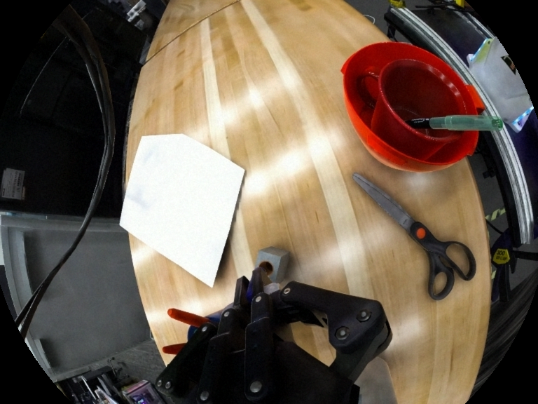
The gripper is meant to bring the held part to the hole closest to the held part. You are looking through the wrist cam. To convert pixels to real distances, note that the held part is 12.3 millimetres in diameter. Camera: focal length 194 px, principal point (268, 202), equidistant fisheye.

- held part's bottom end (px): (259, 272)
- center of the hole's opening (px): (265, 268)
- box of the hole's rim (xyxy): [258, 261, 272, 275]
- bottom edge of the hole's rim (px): (265, 275)
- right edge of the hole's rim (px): (272, 269)
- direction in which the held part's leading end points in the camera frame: [0.06, -0.08, 0.99]
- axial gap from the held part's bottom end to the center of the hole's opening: 16 mm
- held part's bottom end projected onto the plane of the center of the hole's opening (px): (265, 269)

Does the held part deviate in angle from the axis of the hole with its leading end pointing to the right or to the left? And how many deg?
Hard to tell from this view: somewhere between 44 degrees left and 2 degrees right. A closer look or another angle would help.

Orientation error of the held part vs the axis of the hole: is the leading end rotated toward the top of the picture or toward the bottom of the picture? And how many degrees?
Can't tell exactly from this view: probably between 33 degrees up and 13 degrees down. I'd look again from closer, or from another side.
